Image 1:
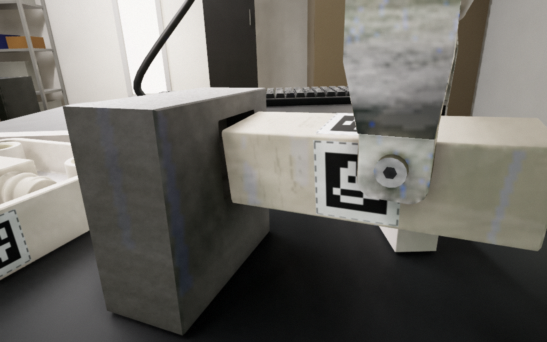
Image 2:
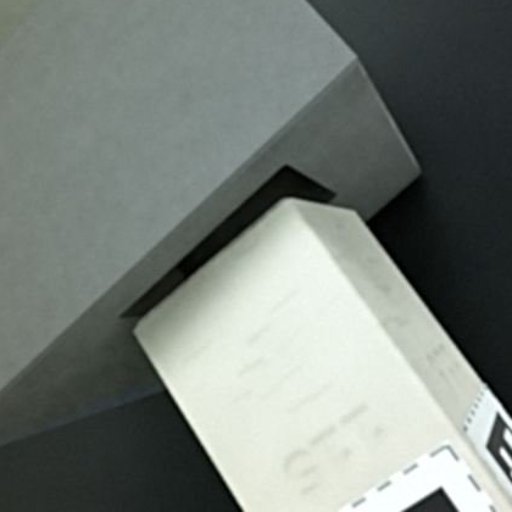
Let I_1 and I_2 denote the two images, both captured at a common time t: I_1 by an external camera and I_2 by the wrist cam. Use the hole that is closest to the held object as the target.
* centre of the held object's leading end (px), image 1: x=245, y=154
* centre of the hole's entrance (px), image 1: x=239, y=151
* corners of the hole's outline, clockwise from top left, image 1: x=218, y=120, x=254, y=109, x=256, y=175, x=223, y=200
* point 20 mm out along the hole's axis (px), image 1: x=284, y=155
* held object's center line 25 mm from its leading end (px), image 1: x=301, y=159
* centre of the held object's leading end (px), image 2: x=251, y=262
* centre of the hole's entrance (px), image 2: x=241, y=249
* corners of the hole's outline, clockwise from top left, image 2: x=115, y=319, x=285, y=162, x=338, y=194, x=209, y=309
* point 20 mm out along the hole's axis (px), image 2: x=322, y=350
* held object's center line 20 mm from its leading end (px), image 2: x=325, y=369
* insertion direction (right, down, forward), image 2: [-0.62, -0.76, 0.20]
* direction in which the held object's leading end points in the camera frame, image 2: [-0.57, -0.80, 0.21]
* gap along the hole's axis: 2.5 mm
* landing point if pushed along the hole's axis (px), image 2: x=242, y=250
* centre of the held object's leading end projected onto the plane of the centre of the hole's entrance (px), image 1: x=239, y=154
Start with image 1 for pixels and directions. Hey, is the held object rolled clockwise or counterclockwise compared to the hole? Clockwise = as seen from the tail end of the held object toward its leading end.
counterclockwise
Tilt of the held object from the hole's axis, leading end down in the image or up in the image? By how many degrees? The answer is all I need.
0°
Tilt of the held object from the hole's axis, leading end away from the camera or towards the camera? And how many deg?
4° away
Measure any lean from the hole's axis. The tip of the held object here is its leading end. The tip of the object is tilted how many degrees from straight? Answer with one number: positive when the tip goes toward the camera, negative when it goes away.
-4°
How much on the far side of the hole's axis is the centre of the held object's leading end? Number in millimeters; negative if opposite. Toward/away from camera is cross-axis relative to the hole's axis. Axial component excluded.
0.1
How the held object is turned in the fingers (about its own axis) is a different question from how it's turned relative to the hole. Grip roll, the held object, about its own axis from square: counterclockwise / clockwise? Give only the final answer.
counterclockwise
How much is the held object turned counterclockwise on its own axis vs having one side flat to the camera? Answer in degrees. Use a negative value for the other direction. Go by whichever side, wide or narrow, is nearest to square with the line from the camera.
23
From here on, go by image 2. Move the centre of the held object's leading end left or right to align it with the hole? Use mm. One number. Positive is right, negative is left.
0.0
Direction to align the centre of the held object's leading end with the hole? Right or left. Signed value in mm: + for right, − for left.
0.0
